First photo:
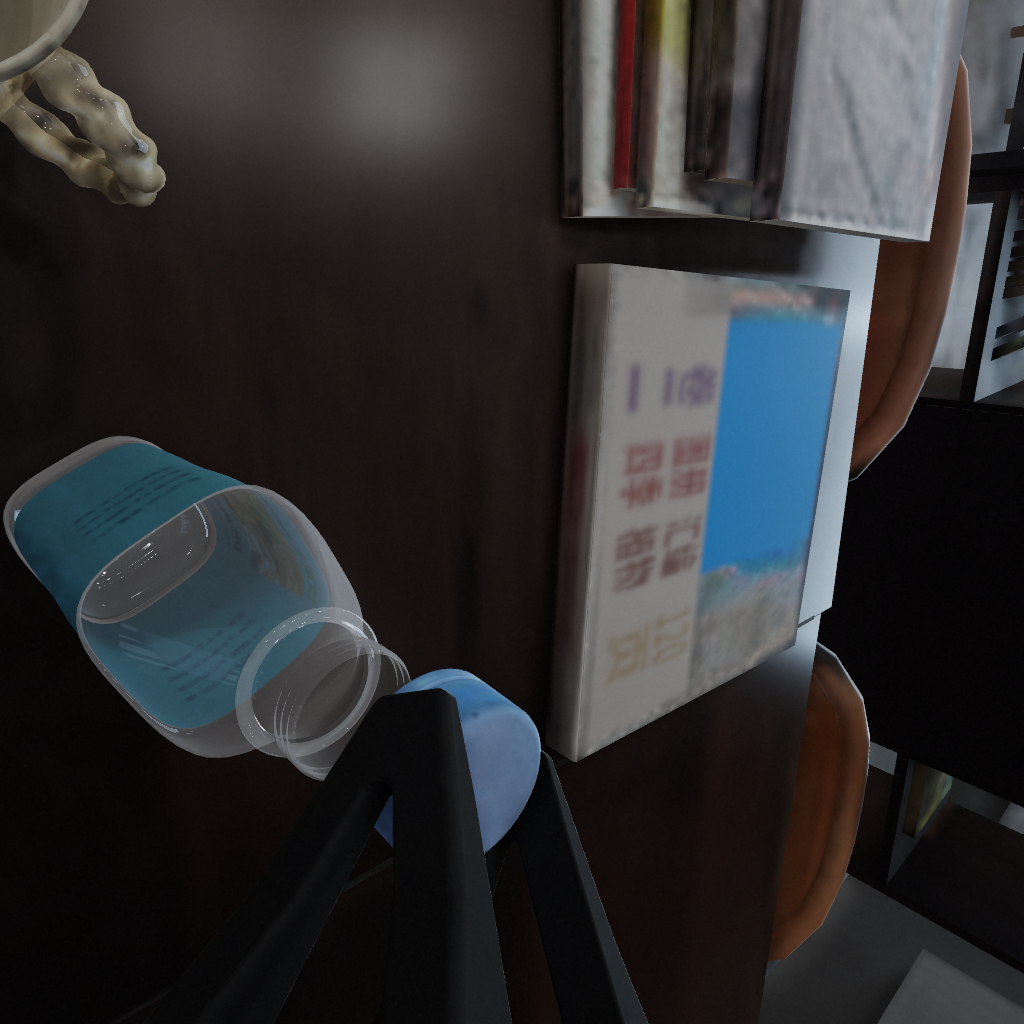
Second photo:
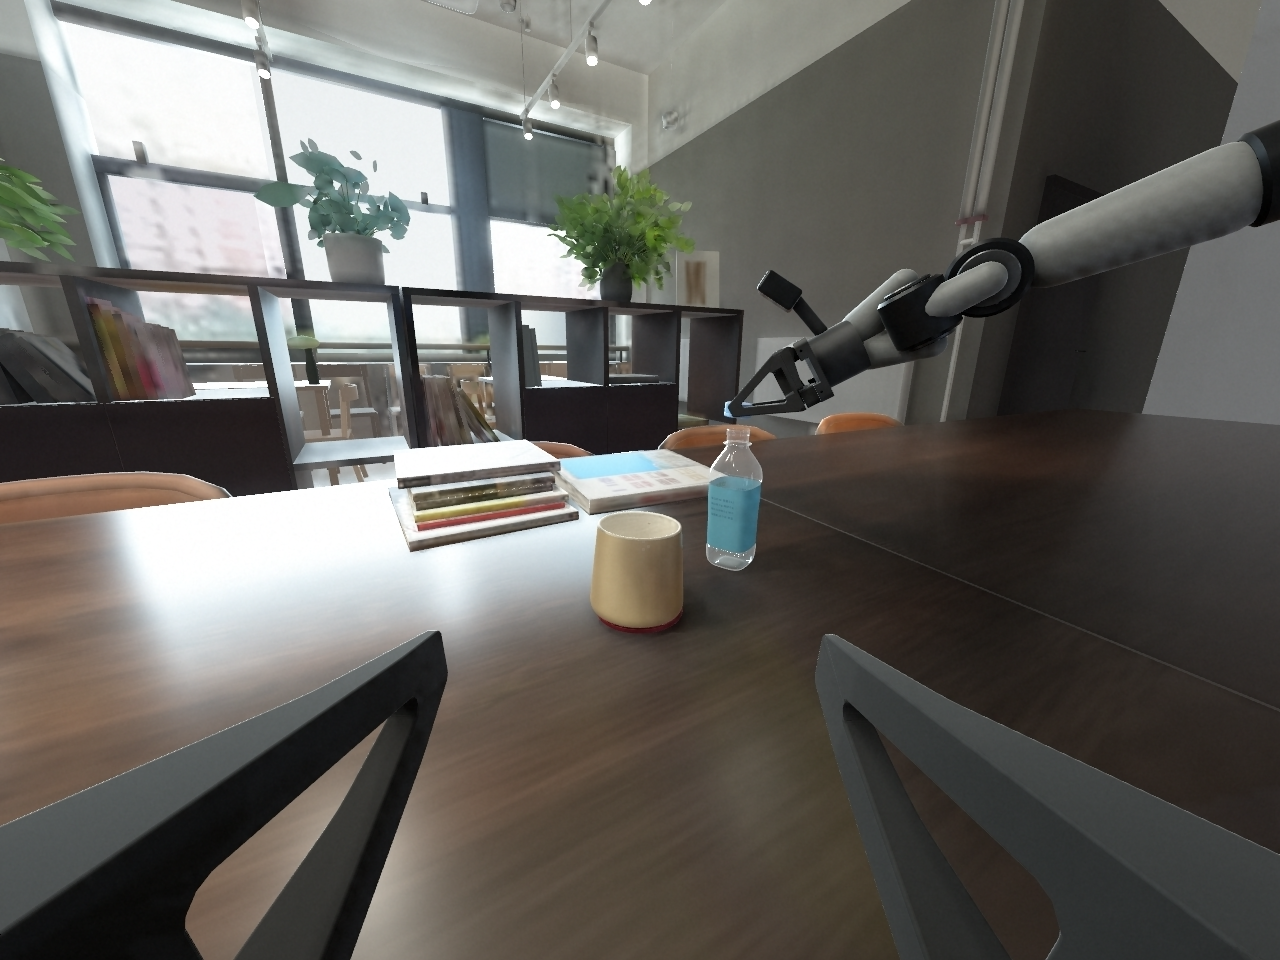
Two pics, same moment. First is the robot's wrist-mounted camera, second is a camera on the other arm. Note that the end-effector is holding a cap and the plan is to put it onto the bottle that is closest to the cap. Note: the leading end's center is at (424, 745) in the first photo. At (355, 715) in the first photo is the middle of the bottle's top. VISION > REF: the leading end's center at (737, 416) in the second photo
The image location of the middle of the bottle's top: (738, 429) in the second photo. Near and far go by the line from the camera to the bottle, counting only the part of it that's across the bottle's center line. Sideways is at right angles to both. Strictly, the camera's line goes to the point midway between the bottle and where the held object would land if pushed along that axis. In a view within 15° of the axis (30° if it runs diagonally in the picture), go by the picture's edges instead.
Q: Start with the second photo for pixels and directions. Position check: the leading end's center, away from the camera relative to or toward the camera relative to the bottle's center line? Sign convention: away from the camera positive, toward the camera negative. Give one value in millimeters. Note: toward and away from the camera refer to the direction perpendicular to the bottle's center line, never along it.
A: 5.8
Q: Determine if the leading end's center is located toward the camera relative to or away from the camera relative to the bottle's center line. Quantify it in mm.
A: 5.8 mm away
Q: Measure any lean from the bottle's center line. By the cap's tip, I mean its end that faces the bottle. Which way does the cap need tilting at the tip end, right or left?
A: Right
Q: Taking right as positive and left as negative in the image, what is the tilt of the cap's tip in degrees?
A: -4°
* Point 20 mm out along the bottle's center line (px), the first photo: (418, 765)
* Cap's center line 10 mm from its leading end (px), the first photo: (457, 774)
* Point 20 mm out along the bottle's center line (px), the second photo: (739, 411)
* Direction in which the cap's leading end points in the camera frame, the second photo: [-0.07, 0.96, 0.28]
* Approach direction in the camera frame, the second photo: [-0.01, 0.96, 0.27]
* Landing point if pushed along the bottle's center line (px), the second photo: (736, 428)
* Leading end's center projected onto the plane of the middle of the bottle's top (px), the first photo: (382, 714)
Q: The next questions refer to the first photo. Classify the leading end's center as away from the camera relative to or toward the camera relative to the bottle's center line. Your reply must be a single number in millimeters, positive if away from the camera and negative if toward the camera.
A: 5.3
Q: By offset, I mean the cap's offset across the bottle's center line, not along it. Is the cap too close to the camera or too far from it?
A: Too far
